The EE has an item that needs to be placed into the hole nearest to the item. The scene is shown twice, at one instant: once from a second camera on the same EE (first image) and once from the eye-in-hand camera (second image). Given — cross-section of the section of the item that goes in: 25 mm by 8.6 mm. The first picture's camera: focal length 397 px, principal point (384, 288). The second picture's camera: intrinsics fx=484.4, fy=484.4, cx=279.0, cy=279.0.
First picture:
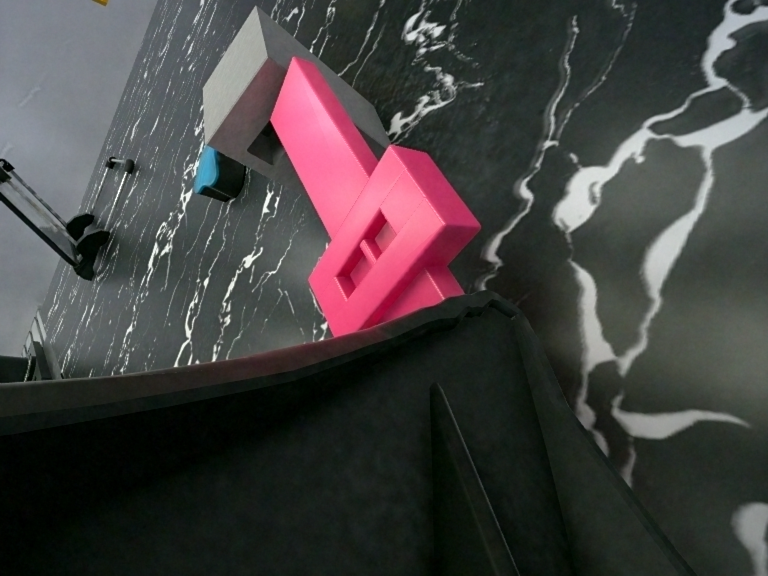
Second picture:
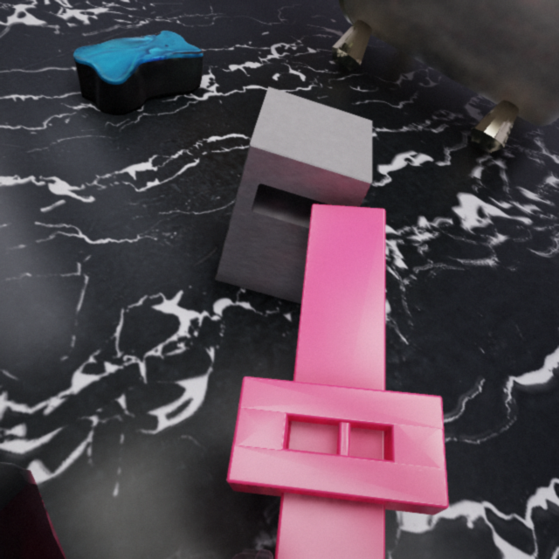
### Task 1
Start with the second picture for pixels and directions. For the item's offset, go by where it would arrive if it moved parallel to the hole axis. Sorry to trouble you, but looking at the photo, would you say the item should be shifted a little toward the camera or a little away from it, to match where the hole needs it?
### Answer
away

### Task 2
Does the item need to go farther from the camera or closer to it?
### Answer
Farther from the camera, by 4 mm.

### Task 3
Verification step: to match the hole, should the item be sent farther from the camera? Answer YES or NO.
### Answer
YES

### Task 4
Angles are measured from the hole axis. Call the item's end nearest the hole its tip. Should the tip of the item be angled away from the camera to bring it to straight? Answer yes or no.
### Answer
yes

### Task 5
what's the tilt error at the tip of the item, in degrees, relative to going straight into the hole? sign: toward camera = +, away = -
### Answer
+11.7°

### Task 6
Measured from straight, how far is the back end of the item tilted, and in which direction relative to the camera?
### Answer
11.7°, away from the camera

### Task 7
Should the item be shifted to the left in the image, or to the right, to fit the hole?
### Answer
It should be shifted to the left.

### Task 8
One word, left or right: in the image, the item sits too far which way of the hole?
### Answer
right

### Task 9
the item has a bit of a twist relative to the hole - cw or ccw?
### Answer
ccw

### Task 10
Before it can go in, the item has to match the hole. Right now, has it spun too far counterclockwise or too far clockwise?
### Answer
counterclockwise
